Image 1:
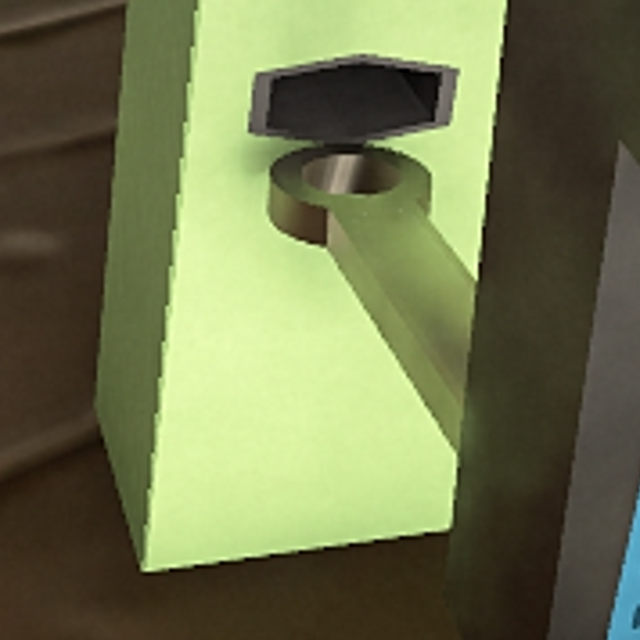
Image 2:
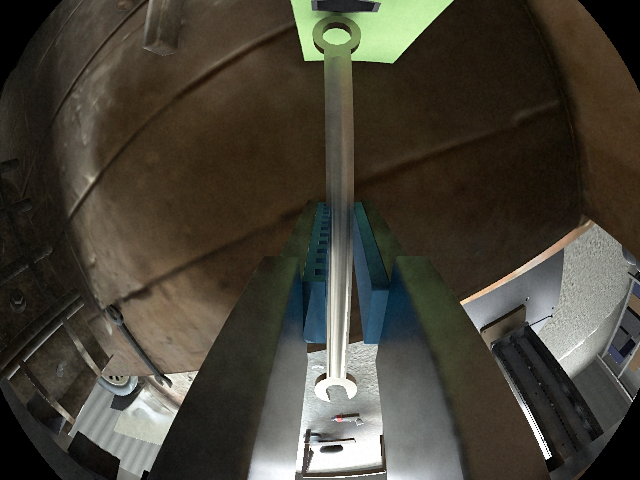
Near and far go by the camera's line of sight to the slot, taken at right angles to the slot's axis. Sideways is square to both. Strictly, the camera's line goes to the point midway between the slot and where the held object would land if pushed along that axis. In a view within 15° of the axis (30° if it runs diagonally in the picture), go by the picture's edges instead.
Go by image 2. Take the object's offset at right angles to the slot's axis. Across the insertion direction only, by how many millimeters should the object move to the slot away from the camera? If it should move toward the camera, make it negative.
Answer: -5.7 mm
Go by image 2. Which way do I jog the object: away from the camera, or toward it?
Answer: toward
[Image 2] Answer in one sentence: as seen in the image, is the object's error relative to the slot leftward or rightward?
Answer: Its error is leftward.
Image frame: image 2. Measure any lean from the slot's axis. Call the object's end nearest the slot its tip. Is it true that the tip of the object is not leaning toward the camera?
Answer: Yes
